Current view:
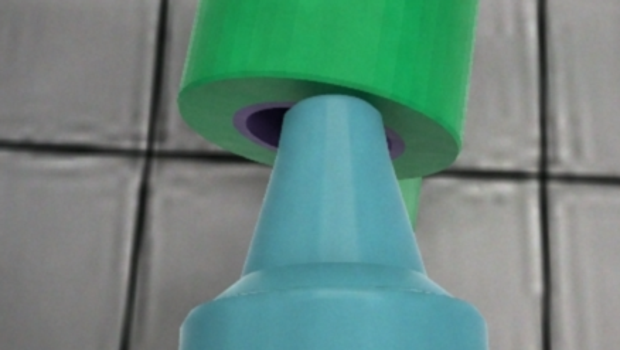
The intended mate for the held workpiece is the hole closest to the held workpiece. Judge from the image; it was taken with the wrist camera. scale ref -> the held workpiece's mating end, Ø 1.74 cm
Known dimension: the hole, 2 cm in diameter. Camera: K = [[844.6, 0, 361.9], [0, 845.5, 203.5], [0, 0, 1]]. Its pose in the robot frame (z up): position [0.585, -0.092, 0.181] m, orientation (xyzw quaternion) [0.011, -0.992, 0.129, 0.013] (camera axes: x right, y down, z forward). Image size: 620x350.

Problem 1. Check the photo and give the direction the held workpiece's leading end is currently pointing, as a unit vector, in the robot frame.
[0.03, -1.00, -0.04]
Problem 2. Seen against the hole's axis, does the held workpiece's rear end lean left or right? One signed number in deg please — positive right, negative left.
9
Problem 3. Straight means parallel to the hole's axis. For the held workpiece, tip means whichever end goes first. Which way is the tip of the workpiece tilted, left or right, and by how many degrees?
Left, 9 degrees
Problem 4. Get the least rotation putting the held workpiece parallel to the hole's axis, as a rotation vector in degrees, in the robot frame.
[-3, 0, -9]
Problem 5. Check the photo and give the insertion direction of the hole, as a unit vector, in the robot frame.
[-0.13, -0.99, 0.00]
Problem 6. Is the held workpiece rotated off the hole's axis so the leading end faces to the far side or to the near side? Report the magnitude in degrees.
far side, 3°
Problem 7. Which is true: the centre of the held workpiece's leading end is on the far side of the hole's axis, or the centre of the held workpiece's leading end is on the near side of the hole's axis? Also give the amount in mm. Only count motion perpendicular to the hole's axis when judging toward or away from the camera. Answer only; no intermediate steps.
near side, 13.9 mm
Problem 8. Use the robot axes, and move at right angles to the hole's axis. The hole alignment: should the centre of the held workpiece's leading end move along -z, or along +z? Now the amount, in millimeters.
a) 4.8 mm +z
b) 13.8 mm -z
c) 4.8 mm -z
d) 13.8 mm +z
b
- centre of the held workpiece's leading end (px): [332, 111]
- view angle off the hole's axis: 71°
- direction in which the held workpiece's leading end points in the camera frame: [-0.02, -0.95, 0.30]
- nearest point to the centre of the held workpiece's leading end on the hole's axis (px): [317, 146]
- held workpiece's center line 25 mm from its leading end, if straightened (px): [298, 320]
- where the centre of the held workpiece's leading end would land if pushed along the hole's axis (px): [334, 100]
